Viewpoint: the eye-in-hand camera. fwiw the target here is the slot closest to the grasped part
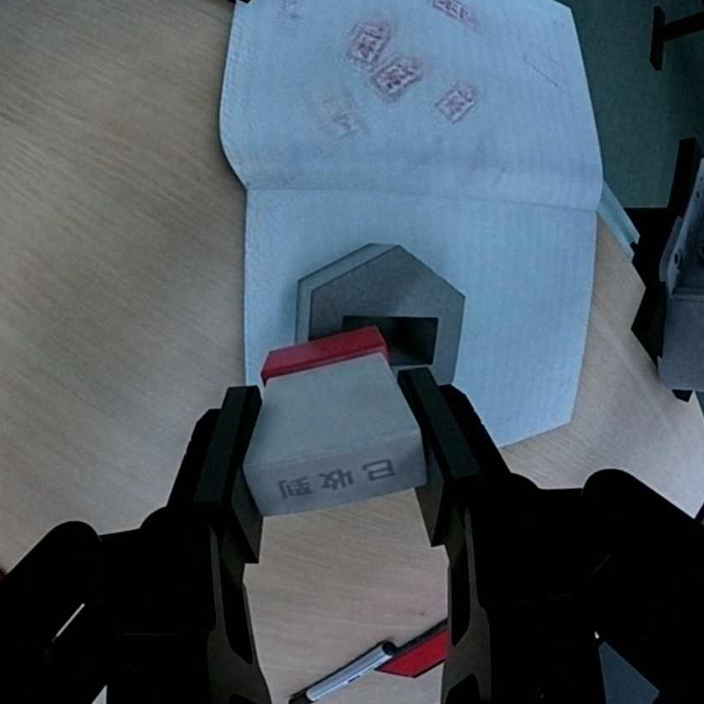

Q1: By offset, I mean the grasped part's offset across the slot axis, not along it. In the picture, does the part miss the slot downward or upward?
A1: It misses downward in the picture.
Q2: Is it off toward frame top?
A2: No
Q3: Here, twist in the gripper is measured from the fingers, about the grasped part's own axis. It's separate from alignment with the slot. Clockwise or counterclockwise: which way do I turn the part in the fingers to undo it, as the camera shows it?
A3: clockwise
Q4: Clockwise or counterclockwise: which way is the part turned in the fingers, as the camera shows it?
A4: counterclockwise
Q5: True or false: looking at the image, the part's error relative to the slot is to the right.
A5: False
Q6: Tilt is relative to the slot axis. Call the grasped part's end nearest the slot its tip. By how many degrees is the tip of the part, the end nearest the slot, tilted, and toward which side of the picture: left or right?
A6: 11.0° to the right
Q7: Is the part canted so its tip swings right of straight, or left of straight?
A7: Right
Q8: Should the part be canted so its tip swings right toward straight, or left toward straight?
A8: Left
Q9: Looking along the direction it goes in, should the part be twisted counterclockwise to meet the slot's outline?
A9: No.
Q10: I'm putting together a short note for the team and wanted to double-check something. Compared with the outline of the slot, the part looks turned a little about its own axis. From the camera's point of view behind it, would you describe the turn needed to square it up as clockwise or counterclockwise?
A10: Clockwise
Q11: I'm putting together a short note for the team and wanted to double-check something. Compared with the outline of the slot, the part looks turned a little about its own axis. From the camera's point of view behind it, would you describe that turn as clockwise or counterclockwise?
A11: Counterclockwise
